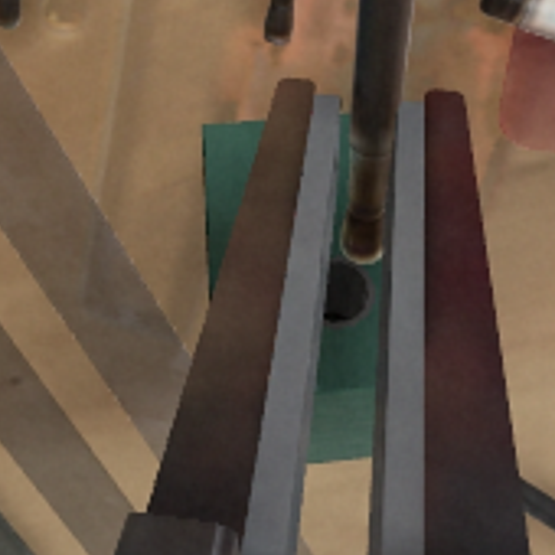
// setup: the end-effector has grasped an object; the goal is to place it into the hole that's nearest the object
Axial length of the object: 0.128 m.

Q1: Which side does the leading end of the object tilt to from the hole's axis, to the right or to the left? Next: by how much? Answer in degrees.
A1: right, 2.4°

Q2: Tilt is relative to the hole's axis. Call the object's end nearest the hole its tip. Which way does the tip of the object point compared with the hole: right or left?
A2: Right

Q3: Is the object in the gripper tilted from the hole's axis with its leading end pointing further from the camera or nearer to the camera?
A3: nearer

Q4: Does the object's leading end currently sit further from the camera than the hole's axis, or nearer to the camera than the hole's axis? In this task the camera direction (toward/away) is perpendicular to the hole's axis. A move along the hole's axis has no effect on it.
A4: further

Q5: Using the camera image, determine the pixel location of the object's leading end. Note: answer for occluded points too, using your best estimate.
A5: (362, 247)

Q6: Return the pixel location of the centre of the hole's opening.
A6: (336, 291)

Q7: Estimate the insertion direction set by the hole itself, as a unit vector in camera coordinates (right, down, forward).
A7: [0.00, 0.61, 0.79]

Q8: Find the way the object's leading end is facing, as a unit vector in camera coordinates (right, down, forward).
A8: [0.01, 0.76, 0.65]

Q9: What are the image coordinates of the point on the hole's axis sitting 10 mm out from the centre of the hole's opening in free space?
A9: (340, 257)

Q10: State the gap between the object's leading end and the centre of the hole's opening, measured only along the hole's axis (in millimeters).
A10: 9.7 mm

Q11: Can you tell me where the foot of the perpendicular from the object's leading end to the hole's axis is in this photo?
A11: (340, 258)

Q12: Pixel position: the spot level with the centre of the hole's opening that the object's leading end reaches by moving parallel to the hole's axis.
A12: (356, 280)
